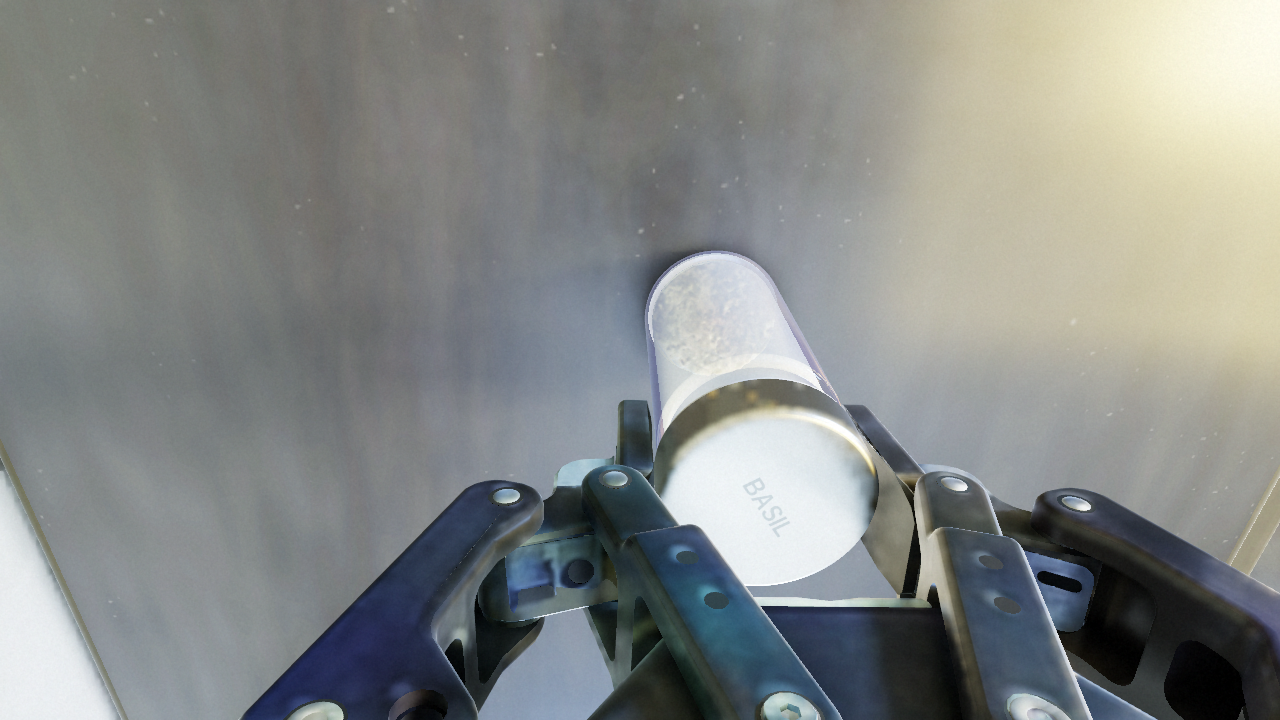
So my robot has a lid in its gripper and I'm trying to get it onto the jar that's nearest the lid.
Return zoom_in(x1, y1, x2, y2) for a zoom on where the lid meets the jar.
zoom_in(480, 290, 830, 640)
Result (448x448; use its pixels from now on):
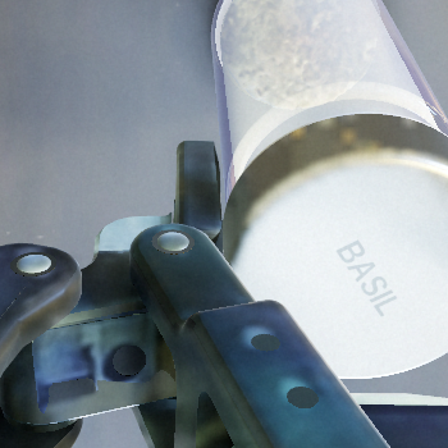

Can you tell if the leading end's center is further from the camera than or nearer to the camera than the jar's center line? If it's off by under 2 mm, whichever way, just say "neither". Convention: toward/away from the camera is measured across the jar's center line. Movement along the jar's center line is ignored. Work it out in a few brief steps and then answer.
Leading end at (353, 224), jar at (347, 195)
Gap along the axis ≈ 10.1 mm
Pushed straight on, it lands at (343, 191)
Its miss has a component of 5.0 px nearer to the camera
Scale that way ≈ 4.59 px/mm
Offset = 5.0 / 4.59 = 1.1 mm
Answer: neither

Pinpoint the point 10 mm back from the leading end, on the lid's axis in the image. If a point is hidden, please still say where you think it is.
(365, 263)

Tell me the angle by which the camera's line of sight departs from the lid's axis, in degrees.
38 degrees

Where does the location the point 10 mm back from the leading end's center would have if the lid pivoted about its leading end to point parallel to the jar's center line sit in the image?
(364, 262)
